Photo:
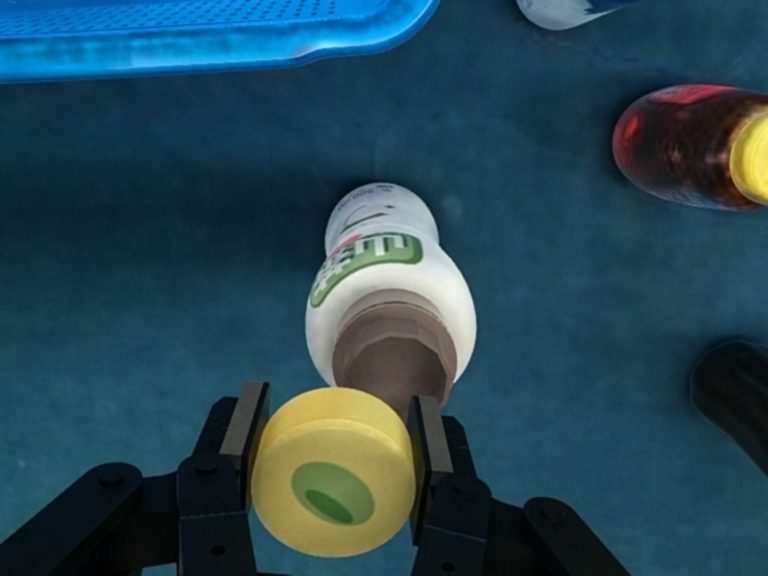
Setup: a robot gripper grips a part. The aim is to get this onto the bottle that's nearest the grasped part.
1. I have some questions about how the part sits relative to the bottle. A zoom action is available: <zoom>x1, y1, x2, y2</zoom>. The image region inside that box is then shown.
<zoom>50, 156, 470, 576</zoom>
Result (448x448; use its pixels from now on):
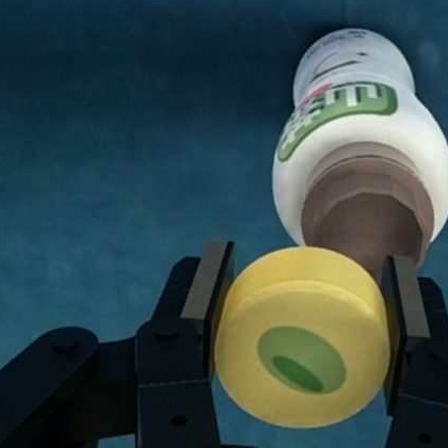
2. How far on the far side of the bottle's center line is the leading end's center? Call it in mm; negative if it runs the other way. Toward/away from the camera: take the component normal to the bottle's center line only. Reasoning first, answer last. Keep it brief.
Leading end at [305, 315], bottle at [369, 242]
Gap along the axis ≈ 34.5 mm
Pushed straight on, it lands at [309, 255]
Its miss has a component of 12.3 px away from the camera
Scale that way ≈ 3.13 px/mm
Offset = 12.3 / 3.13 = 3.9 mm
Answer: 3.9
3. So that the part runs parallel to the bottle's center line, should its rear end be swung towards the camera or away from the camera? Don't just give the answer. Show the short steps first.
If it were straight, the part would be seen about 30° from end-on
It's seen about 34° from end-on
Its rear end leans 34 - 30 = 4° away from the camera, so its leading end points towards the camera
Answer: Towards
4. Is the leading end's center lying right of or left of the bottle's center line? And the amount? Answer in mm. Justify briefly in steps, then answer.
Leading end at [305, 315], bottle at [369, 242]
Gap along the axis ≈ 34.5 mm
Pushed straight on, it lands at [309, 255]
Its miss has a component of 60.0 px left
Scale that way ≈ 3.41 px/mm
Offset = 60.0 / 3.41 = 17.6 mm
Answer: Left, 17.6 mm
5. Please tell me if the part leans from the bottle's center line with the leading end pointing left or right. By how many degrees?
0°
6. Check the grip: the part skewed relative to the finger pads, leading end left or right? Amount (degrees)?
0°
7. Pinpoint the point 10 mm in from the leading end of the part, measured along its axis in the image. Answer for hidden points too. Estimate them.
[303, 339]
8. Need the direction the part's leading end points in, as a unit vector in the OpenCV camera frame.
[-0.03, -0.36, 0.93]
